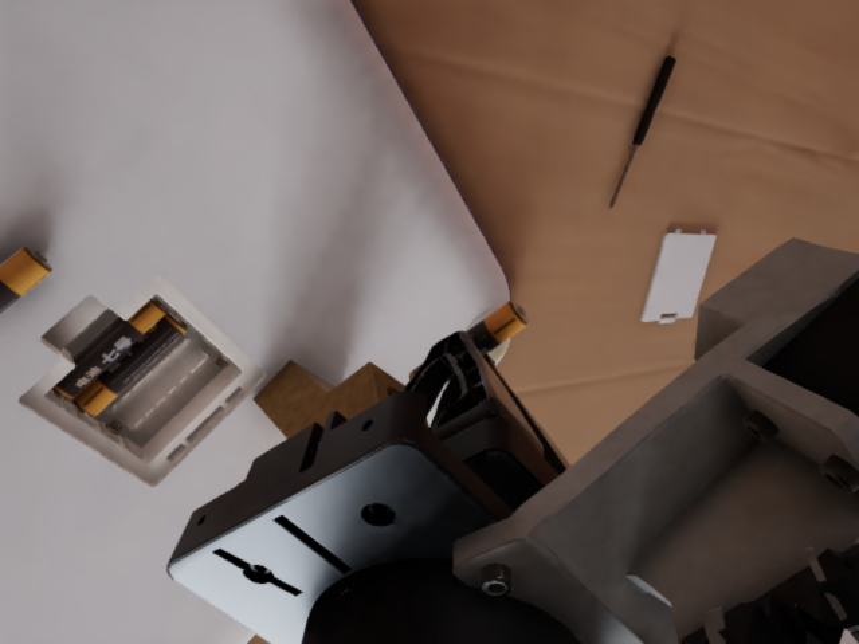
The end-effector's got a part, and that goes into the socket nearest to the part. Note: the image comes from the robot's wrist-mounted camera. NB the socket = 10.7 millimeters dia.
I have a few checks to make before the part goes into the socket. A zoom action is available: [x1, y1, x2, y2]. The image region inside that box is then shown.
[330, 270, 520, 460]
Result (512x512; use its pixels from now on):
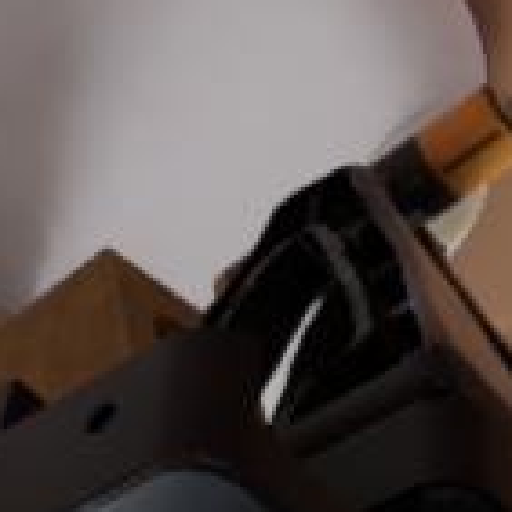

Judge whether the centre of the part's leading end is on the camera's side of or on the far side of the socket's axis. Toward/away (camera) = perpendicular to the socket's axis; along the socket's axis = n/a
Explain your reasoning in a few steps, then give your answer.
Leading end at x=236, y=310, socket at x=180, y=348
Gap along the axis ≈ 10.6 mm
Pushed straight in, it lands at x=174, y=354
Its miss has a component of 8.9 px towards the camera
Scale that way ≈ 3.09 px/mm
Offset = 8.9 / 3.09 = 2.9 mm
Answer: camera's side

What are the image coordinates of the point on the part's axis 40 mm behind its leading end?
x=489, y=129

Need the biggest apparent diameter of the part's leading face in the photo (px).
80 px

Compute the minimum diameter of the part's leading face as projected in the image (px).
29 px

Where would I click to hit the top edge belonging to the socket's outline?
x=156, y=315

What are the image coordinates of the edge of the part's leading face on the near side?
x=224, y=318

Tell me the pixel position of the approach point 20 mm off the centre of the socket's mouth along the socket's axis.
x=298, y=263

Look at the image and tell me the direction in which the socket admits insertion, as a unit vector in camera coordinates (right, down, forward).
[-0.76, 0.58, 0.29]

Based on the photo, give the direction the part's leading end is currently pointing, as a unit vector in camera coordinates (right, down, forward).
[-0.76, 0.57, 0.30]

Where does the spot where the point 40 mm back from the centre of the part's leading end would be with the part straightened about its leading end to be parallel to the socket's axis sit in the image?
x=488, y=128
